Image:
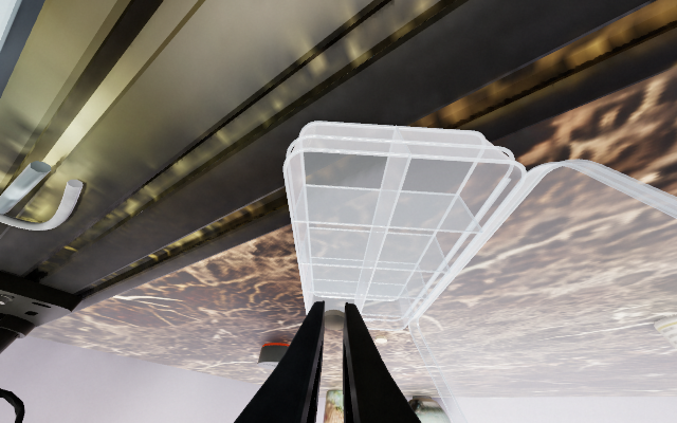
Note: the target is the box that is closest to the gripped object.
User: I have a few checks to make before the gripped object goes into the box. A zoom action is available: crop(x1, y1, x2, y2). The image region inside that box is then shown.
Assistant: crop(250, 230, 410, 390)
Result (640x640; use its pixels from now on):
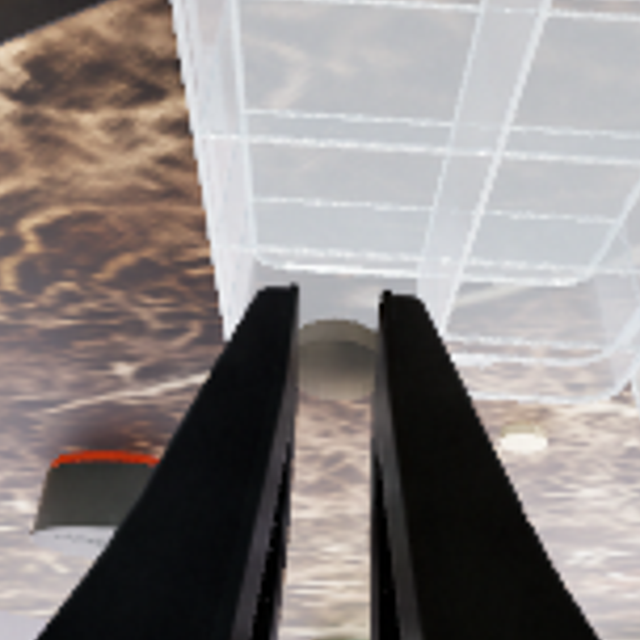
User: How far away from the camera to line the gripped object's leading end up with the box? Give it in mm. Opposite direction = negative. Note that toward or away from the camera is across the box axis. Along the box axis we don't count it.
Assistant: -17
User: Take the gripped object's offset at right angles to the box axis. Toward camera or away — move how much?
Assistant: 17 mm toward the camera.
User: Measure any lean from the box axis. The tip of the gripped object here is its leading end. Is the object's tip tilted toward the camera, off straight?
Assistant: No.
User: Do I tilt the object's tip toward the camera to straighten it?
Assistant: Yes.
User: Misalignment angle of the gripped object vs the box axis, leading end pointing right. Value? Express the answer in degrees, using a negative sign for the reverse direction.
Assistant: 1
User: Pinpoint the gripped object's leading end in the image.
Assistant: (338, 340)
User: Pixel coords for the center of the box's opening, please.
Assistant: (342, 204)
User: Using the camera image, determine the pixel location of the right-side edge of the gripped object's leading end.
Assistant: (388, 344)
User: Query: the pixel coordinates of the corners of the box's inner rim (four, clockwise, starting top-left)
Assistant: (201, 137), (493, 155), (461, 260), (217, 245)
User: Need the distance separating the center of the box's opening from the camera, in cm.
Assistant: 9.6 cm
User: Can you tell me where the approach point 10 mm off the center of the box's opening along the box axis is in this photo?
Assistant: (337, 294)
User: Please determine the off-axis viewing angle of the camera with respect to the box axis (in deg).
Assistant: 62°
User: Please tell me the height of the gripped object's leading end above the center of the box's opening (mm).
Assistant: 9 mm
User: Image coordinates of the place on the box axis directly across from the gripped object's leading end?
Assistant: (338, 279)
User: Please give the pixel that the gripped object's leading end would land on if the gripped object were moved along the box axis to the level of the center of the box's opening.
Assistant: (342, 269)
